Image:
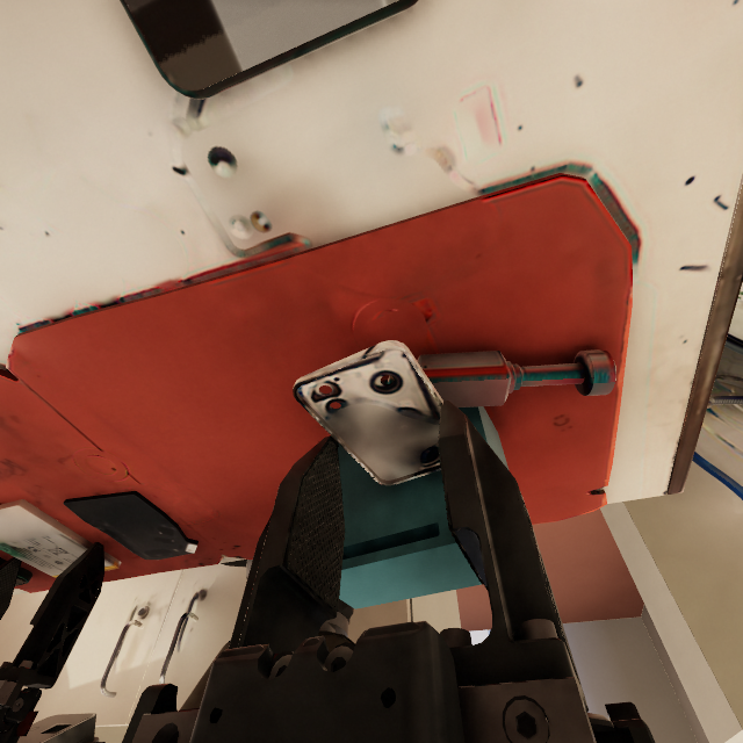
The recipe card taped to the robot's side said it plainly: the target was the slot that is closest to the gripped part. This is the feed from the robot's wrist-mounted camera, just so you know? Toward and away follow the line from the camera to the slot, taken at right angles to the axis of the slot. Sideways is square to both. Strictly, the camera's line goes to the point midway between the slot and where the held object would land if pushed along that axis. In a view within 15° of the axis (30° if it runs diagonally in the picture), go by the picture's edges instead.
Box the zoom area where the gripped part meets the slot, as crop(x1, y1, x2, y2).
crop(200, 340, 550, 690)
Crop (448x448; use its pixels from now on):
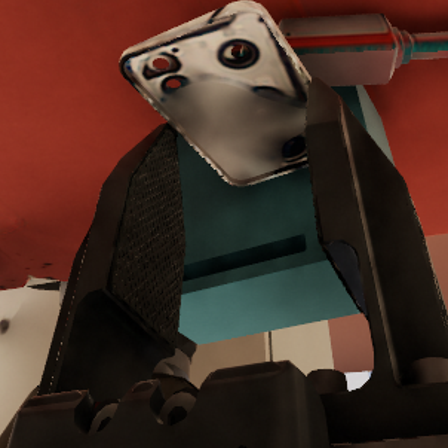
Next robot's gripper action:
Move the gripped part 29 mm left and 7 mm to the near side. Then slide it straight in.
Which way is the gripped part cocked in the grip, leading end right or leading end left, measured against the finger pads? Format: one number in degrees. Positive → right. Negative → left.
6
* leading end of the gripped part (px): [292, 168]
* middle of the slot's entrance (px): [237, 259]
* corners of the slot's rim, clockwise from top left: [175, 267], [305, 233], [307, 250], [174, 283]
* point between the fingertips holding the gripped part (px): [244, 104]
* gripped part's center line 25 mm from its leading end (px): [254, 121]
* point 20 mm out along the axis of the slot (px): [200, 226]
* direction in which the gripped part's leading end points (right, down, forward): [0.49, 0.66, 0.57]
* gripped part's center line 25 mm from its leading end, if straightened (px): [254, 119]
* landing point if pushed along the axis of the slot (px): [295, 171]
